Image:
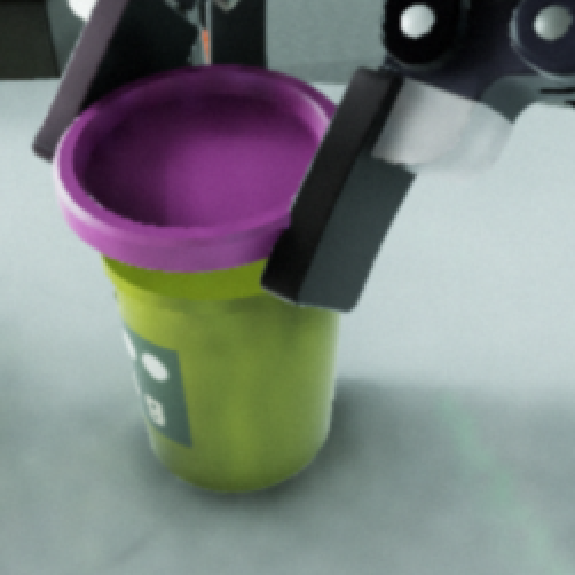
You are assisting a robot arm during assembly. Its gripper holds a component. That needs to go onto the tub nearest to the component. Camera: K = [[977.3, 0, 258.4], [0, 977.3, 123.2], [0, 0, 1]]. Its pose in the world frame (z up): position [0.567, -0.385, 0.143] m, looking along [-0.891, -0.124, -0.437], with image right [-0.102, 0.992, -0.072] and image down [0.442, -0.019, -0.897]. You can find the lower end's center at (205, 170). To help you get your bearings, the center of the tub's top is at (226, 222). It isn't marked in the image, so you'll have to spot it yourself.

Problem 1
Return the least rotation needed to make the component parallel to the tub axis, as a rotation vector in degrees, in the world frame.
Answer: [1, -9, 0]
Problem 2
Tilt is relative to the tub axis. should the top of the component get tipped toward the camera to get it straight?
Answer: no
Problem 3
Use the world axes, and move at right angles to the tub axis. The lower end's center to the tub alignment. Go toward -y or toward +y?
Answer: +y
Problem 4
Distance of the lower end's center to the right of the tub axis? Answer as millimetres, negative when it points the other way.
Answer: -3
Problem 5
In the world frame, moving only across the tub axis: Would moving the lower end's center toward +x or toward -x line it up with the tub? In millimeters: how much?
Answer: 6 mm -x
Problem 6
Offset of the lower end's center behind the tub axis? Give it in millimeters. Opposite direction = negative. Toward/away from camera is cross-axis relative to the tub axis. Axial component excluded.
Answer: -5
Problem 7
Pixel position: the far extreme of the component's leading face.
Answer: (197, 91)
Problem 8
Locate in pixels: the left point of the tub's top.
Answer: (96, 236)
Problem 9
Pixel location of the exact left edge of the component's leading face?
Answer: (57, 187)
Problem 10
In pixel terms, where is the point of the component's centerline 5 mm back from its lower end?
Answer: (202, 147)
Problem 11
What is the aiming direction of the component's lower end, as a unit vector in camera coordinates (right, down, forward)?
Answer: [0.06, 0.82, 0.58]
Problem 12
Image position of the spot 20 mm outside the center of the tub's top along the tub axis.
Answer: (216, 124)
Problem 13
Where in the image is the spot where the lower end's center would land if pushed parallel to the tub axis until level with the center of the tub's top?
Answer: (212, 239)
